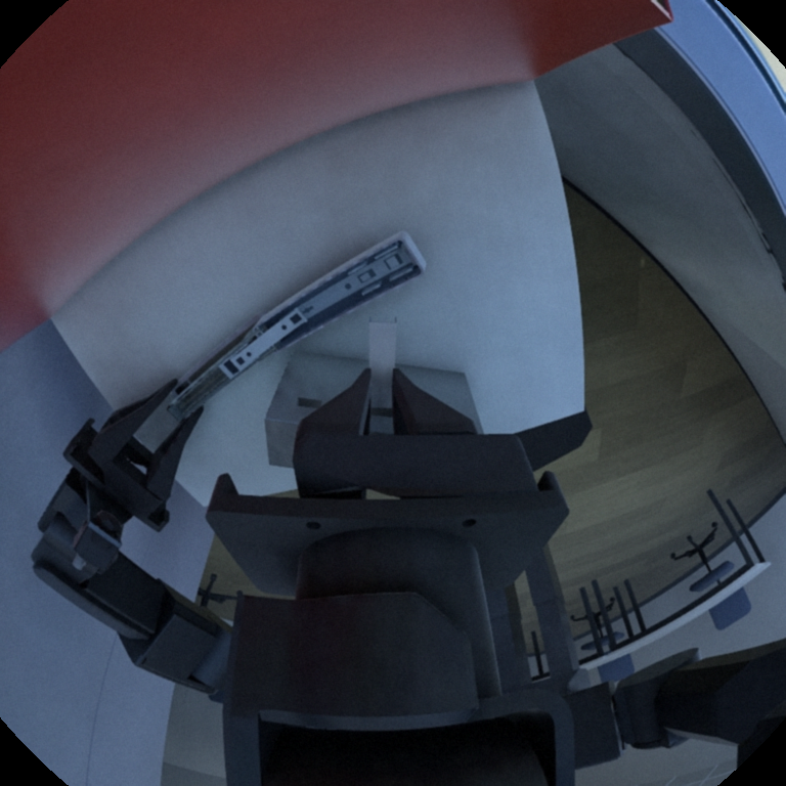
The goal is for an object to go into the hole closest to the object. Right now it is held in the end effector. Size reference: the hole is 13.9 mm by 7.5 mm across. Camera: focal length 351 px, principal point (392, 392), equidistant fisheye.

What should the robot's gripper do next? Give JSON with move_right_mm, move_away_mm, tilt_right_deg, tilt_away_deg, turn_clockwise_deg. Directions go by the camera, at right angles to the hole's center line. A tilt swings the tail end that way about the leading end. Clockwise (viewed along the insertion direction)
{"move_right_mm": 0.3, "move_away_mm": -1.8, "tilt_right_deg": 7, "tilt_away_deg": 1, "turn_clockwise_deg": 0}

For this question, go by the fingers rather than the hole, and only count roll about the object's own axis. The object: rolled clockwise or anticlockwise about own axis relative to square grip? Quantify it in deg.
1° clockwise

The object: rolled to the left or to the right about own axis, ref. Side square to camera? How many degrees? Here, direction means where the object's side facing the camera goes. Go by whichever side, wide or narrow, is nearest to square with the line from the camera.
0°
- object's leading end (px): (381, 404)
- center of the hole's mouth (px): (380, 411)
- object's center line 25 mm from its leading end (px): (381, 365)
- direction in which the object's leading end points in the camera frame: [-0.04, 0.80, 0.59]
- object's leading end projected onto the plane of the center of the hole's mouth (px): (380, 409)
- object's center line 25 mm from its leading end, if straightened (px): (388, 366)
